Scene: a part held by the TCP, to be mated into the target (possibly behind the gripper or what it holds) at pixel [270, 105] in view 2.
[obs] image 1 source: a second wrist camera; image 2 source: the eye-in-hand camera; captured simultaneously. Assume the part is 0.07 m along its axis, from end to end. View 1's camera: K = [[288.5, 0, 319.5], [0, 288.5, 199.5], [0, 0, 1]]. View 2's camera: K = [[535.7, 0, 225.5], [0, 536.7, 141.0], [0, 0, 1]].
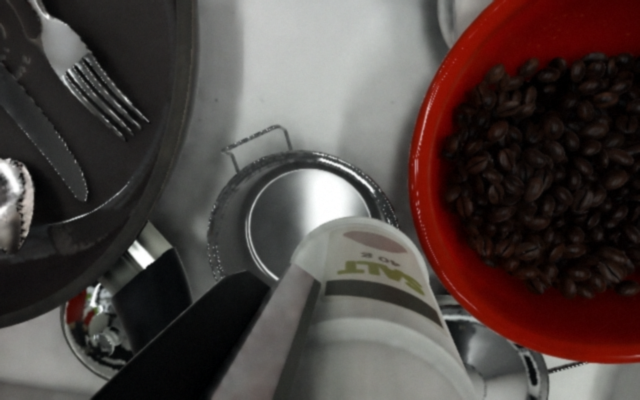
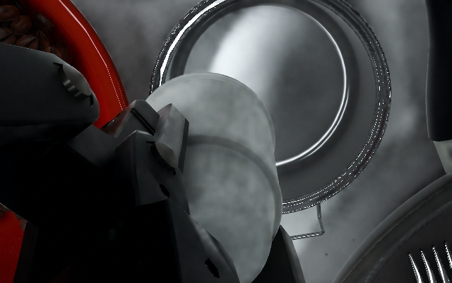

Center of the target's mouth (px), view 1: [301, 250]
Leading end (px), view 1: [355, 283]
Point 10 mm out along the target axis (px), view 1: [298, 257]
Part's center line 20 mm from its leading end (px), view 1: [357, 317]
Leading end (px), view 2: [203, 141]
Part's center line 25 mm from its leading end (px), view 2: [203, 169]
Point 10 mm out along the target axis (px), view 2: [273, 111]
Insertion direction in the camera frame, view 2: [-0.02, -0.31, 0.95]
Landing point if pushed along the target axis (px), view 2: [205, 106]
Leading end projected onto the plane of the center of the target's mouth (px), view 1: [352, 239]

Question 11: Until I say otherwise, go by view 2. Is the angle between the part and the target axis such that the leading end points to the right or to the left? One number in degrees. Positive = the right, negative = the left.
-1

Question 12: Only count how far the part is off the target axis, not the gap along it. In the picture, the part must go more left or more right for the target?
More right

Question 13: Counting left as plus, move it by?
-26.5 mm

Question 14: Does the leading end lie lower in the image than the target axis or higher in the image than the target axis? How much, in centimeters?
0.01 cm lower
